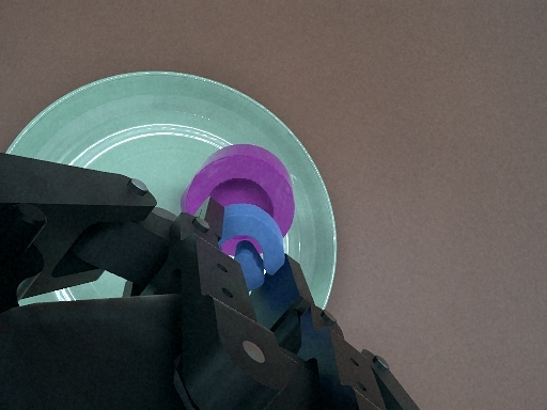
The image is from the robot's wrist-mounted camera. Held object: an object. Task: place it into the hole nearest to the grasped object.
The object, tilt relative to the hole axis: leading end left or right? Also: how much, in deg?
0°
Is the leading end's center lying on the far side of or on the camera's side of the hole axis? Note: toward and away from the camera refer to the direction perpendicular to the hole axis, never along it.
camera's side
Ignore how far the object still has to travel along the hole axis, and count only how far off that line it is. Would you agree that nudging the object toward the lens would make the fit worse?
Yes
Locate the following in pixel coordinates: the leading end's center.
[242, 240]
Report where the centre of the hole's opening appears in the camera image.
[240, 208]
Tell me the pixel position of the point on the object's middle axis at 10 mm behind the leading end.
[241, 251]
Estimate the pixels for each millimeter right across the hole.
2.0
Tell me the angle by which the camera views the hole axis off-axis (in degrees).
21°
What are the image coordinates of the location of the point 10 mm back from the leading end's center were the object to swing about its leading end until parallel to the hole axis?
[240, 251]
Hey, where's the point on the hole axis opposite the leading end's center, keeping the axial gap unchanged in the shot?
[232, 250]
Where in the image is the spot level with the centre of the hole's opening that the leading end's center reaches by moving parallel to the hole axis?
[248, 200]
